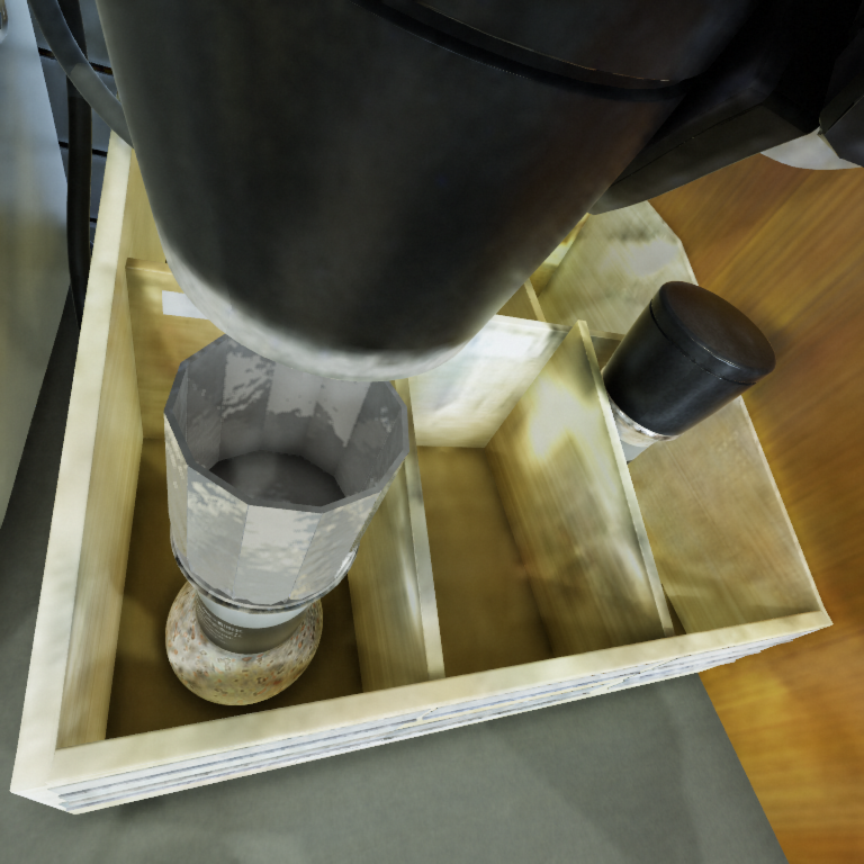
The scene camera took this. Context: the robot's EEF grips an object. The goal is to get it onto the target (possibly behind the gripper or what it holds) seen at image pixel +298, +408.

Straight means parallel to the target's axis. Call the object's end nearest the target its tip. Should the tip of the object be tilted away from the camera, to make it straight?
No
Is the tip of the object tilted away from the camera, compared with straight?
Yes
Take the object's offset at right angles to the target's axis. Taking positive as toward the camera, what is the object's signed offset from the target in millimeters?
-2 mm
